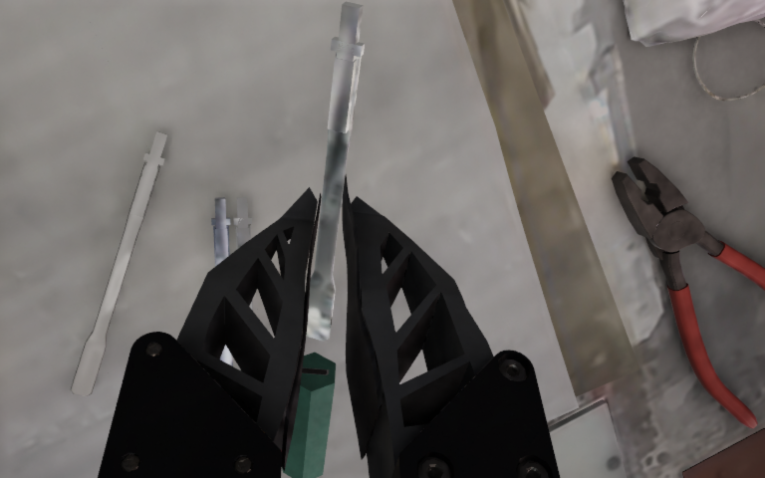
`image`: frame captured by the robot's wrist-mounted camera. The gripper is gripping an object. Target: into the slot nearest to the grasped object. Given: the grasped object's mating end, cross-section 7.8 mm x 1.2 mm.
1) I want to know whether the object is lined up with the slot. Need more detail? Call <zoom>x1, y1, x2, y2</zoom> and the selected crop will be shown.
<zoom>200, 250, 390, 440</zoom>
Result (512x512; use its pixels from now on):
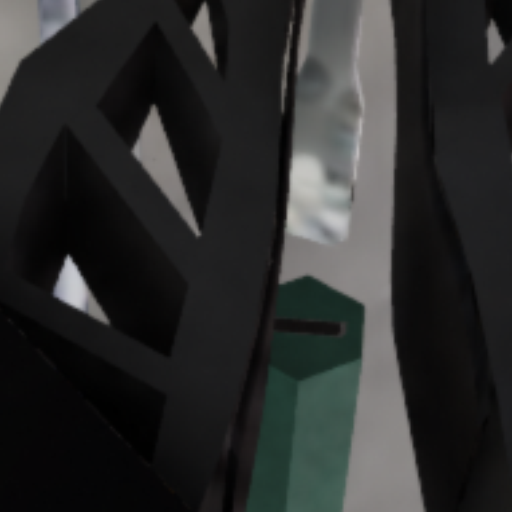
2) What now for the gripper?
Tilt the object's rear end 4° closer to the camera, pivoting on its leading end. Twist it 17° counterclockwise, as seen from its rear end. Move the object 4.0 mm farther from the camera. Then guide it straight in.
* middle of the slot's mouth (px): (303,326)
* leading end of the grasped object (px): (310,238)
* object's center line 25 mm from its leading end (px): (332,52)
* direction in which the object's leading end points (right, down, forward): [-0.14, 0.82, 0.56]
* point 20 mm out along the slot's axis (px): (315,205)
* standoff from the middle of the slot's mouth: 19.2 mm
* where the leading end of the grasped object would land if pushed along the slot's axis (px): (299,354)
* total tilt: 4°
